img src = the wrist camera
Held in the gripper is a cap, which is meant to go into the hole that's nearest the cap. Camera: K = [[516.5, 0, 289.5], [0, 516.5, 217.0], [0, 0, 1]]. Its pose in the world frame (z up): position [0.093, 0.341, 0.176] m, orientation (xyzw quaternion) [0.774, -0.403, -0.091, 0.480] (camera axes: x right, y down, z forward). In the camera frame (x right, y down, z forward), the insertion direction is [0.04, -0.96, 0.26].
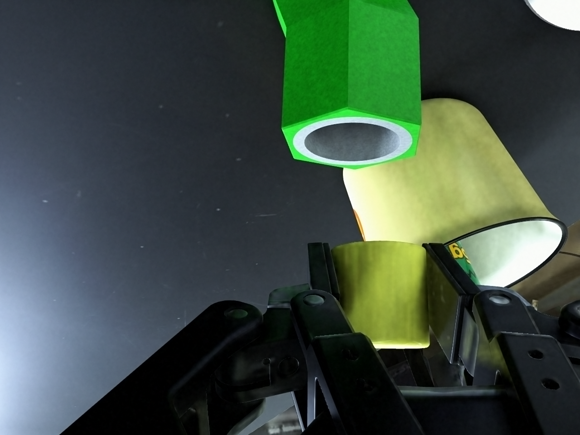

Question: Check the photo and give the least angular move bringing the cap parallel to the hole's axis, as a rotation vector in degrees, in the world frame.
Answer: [0, -1, 0]

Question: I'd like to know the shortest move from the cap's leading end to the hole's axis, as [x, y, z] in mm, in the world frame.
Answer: [-1.7, 11.1, -0.8]

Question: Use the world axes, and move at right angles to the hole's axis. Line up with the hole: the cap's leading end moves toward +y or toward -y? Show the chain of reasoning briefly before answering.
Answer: Move to the right ≈ -8.3 mm, along [0.73, -0.61, 0.32]
Move away from the viewer ≈ -7.7 mm, along [-0.56, -0.79, -0.25]
y: -8.3 × -0.61 + -7.7 × -0.79 = 11.1 mm
So: +y

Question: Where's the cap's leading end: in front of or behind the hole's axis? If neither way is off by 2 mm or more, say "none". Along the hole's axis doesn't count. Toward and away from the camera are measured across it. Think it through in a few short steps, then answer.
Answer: Leading end at (377, 251), hole at (351, 143)
Gap along the axis ≈ 34.3 mm
Pushed straight in, it lands at (376, 152)
Its miss has a component of 9.1 px away from the viewer
Scale that way ≈ 1.19 px/mm
Offset = 9.1 / 1.19 = 7.6 mm
So: Behind

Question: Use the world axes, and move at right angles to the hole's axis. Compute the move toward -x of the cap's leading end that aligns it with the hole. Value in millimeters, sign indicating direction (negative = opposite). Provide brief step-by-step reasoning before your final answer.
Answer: Move to the right ≈ -8.3 mm, along [0.73, -0.61, 0.32]
Move away from the viewer ≈ -7.7 mm, along [-0.56, -0.79, -0.25]
x: -8.3 × 0.73 + -7.7 × -0.56 = -1.7 mm
So: 1.7

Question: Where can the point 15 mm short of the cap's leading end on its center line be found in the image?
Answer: (378, 298)

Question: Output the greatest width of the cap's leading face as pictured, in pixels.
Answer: 95 px

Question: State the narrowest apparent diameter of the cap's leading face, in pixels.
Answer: 20 px

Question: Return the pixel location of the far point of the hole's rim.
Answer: (352, 161)

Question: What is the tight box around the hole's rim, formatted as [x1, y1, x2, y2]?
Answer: [304, 122, 400, 161]

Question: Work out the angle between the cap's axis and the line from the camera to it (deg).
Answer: 78°

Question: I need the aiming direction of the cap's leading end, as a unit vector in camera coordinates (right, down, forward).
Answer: [0.03, -0.96, 0.28]

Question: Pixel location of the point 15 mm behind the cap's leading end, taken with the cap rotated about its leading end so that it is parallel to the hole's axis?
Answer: (377, 298)

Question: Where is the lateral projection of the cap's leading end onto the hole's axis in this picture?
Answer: (350, 246)
